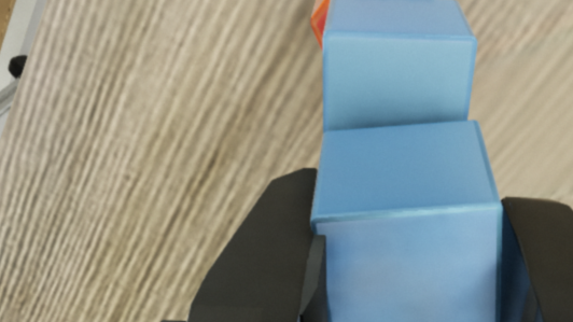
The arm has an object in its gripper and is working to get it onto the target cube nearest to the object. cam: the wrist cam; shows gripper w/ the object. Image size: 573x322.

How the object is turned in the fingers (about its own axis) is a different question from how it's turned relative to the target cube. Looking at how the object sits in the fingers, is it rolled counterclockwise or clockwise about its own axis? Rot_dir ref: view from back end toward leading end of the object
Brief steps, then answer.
Across its leading end, its midline runs from (331, 195) to (480, 185)
Square in the fingers, that would run from (331, 188) to (479, 193)
So it's rolled about 7° counterclockwise
=> counterclockwise
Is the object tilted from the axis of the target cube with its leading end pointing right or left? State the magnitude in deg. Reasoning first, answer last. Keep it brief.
Leading end at (405, 190)
20 mm back along its center line: (409, 252)
If it were straight, that would be at (411, 246)
The difference has a component of 2.3 px left
At about 5.7 px/mm, that's 2.3 / 5.7 = 0.4 mm
Its back end leans asin(0.4 / 20) = 1° that way, so its leading end points right
=> right, 1°
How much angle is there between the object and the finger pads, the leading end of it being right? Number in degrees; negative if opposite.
-2
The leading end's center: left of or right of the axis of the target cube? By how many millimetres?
right, 0.2 mm
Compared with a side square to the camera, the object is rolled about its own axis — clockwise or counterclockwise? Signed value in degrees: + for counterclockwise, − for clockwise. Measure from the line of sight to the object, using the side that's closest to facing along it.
0
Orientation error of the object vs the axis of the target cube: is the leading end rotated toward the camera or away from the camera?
toward
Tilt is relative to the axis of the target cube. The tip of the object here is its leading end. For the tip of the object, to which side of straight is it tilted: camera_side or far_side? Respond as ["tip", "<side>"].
["tip", "camera_side"]
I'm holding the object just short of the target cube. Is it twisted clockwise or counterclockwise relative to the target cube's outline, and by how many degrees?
Counterclockwise, 7 degrees.
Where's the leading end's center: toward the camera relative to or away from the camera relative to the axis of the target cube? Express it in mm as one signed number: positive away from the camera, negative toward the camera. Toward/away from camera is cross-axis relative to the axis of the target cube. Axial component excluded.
15.8
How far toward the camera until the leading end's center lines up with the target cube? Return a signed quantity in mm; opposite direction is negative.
15.8
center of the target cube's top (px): (396, 110)
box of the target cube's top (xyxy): [321, 30, 479, 180]
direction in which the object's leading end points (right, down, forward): [-0.01, -0.59, 0.81]
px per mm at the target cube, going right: 5.2
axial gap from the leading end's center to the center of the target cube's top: 3.7 mm
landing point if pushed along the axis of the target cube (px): (404, 182)
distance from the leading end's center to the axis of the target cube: 15.8 mm
